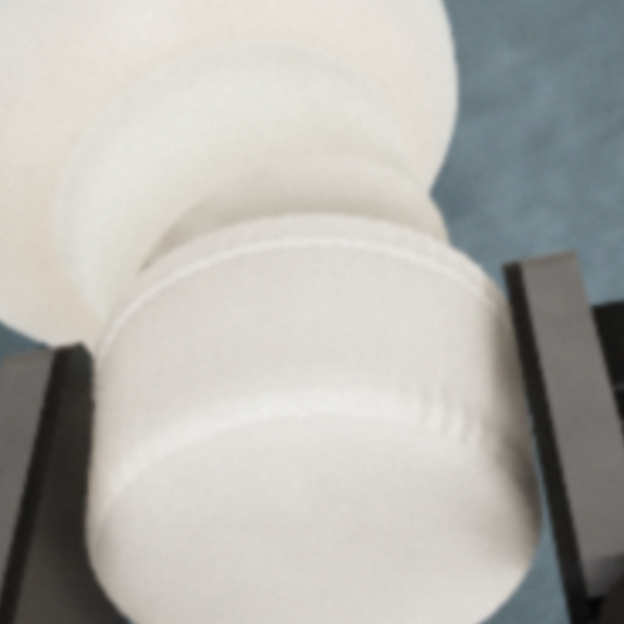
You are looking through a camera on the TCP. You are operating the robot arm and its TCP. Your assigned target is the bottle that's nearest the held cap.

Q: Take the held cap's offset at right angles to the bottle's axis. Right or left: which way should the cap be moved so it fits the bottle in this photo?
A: right
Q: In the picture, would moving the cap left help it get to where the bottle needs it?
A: No
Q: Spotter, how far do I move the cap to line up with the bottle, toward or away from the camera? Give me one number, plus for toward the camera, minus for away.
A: -1 mm
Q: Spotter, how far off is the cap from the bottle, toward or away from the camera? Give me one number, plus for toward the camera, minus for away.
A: +1 mm
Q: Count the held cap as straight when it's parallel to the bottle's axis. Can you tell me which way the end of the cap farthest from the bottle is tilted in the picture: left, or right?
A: Left
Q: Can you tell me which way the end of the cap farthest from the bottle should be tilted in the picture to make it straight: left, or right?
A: Right
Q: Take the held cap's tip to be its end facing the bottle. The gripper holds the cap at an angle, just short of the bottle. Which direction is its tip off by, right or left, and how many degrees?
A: Right, 19 degrees
